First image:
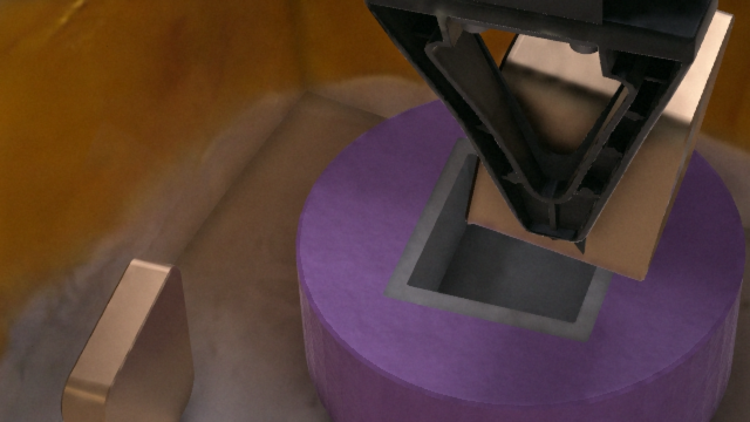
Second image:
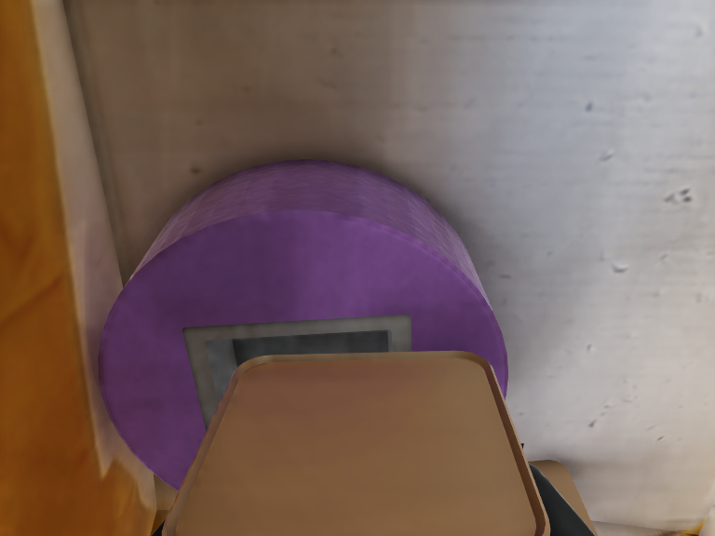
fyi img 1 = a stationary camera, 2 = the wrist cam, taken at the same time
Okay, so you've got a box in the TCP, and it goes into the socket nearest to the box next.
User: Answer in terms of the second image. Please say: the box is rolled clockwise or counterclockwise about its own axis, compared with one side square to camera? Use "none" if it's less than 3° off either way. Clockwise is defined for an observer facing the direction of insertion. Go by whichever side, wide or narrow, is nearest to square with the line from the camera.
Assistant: counterclockwise

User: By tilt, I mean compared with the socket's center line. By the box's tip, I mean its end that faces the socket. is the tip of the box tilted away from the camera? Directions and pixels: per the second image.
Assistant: yes

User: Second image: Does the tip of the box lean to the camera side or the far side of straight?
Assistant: It leans to the far side, by 8°.

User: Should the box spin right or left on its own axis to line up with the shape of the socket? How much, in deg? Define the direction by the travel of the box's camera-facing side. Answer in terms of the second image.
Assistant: 0°

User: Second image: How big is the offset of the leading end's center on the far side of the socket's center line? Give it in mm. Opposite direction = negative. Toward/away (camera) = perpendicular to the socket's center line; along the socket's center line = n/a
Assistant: -19.7
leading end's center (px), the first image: (578, 195)
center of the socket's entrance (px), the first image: (519, 235)
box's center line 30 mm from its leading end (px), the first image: (605, 95)
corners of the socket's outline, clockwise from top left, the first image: (468, 153), (627, 187), (574, 324), (406, 284)
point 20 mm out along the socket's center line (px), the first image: (519, 175)
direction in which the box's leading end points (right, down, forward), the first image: [-0.12, 0.70, 0.71]
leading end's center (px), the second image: (366, 439)
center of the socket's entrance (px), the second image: (306, 397)
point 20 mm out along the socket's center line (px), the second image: (301, 456)
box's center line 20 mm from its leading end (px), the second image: (364, 516)
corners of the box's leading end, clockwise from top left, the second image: (250, 352), (476, 347), (470, 517), (271, 519)
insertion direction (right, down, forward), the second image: [-0.02, -0.49, 0.87]
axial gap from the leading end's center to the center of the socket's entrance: 33.5 mm
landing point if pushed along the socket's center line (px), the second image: (361, 338)
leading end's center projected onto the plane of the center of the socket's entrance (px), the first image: (574, 298)

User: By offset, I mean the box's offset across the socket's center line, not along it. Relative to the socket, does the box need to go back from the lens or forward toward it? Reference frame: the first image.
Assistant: Back from the lens, 20.0 mm.

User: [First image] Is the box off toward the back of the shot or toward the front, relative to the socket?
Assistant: Toward the front
